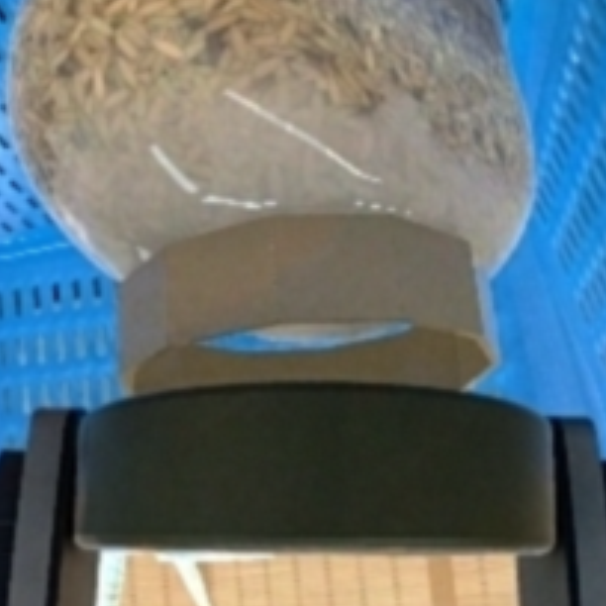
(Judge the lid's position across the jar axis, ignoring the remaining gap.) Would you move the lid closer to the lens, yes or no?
No
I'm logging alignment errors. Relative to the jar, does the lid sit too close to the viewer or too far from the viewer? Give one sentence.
It sits too close to the viewer.
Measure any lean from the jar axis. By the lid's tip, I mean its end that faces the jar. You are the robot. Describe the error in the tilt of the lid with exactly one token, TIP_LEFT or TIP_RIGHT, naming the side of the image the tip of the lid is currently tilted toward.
TIP_RIGHT
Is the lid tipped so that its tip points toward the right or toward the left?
Its tip points toward the right.
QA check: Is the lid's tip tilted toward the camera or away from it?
The tip is tilted 2° toward the camera.
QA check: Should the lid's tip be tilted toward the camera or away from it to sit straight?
The tip should be tilted 2° away from the camera.
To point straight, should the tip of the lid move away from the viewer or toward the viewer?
away
